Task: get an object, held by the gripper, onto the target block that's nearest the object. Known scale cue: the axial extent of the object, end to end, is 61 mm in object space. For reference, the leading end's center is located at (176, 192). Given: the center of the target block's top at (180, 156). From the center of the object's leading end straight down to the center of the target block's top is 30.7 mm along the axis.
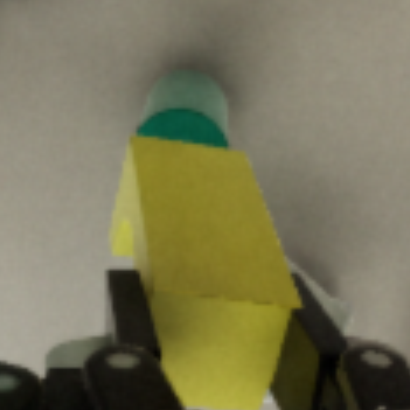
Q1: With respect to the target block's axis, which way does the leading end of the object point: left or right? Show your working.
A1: Leading end at (176, 192)
50 mm back along its center line: (203, 321)
If it were straight, that would be at (165, 276)
The difference has a component of 45.0 px right
At about 4.99 px/mm, that's 45.0 / 4.99 = 9.0 mm
Its rear end leans asin(9.0 / 50) = 10° that way, so its leading end points left
So: left

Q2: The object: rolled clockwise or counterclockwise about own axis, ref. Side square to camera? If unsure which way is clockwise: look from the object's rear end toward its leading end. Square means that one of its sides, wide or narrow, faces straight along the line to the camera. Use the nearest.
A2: clockwise

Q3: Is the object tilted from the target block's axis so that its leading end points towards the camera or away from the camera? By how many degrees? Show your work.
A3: Leading end at (176, 192)
50 mm back along its center line: (203, 321)
If it were straight, that would be at (165, 276)
The difference has a component of 42.6 px away from the camera
At about 4.47 px/mm, that's 42.6 / 4.47 = 9.5 mm
Its rear end leans asin(9.5 / 50) = 11° that way, so its leading end points towards the camera
So: towards, 11°

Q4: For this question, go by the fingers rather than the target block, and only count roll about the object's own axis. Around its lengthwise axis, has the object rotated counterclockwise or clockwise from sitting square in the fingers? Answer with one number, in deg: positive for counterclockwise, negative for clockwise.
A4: -7
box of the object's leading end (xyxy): [108, 133, 246, 246]
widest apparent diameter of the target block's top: 99 px
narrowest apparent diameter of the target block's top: 93 px
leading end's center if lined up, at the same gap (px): (175, 191)
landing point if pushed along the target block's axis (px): (180, 157)
